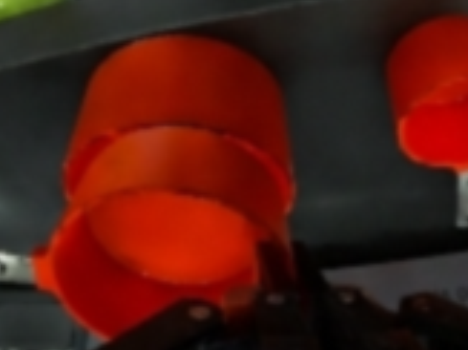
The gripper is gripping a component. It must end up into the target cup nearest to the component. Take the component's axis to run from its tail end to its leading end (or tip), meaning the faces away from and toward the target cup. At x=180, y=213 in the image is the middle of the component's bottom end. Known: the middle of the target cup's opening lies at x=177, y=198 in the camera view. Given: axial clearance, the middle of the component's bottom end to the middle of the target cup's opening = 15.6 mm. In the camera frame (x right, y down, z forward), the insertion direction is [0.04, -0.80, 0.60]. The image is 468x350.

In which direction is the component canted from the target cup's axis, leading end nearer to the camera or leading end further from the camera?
further
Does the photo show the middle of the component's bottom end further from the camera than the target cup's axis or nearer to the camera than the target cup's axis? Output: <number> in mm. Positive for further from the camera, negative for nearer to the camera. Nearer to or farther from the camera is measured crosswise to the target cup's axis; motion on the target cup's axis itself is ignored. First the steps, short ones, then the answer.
Leading end at x=180, y=213, target cup at x=177, y=198
Gap along the axis ≈ 15.6 mm
Pushed straight in, it lands at x=183, y=175
Its miss has a component of 22.5 px nearer to the camera
Scale that way ≈ 1.49 px/mm
Offset = 22.5 / 1.49 = 15.1 mm
Answer: -15.1
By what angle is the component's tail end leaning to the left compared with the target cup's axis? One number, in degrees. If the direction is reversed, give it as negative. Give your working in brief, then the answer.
Leading end at x=180, y=213
30 mm back along its center line: x=170, y=277
If it were straight, that would be at x=174, y=295
The difference has a component of 5.6 px to the left
At about 3.28 px/mm, that's 5.6 / 3.28 = 1.7 mm
Its tail end leans asin(1.7 / 30) = 3° that way, so its leading end points to the right
Answer: 3
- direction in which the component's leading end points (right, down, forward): [0.08, -0.55, 0.83]
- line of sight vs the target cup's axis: 58°
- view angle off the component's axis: 40°
